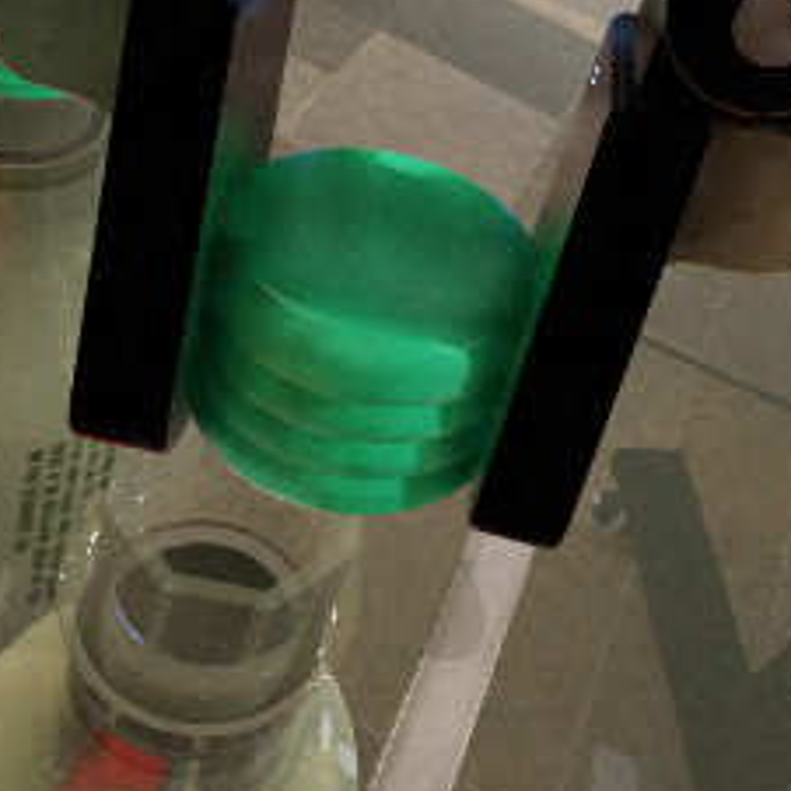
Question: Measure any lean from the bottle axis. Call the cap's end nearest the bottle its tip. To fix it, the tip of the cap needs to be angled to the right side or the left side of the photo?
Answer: It needs to be angled to the left side.
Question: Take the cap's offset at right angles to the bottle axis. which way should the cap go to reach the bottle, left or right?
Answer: left
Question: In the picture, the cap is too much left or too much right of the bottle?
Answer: Too much right
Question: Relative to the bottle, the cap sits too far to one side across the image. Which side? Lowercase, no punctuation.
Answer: right
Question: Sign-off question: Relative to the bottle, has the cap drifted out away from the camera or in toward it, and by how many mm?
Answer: Out away from the camera, 9.0 mm
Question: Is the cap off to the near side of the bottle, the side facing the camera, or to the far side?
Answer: far
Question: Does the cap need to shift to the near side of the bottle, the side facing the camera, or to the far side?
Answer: near
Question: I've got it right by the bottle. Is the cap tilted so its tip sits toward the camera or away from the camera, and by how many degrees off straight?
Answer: Tip toward the camera, 9°
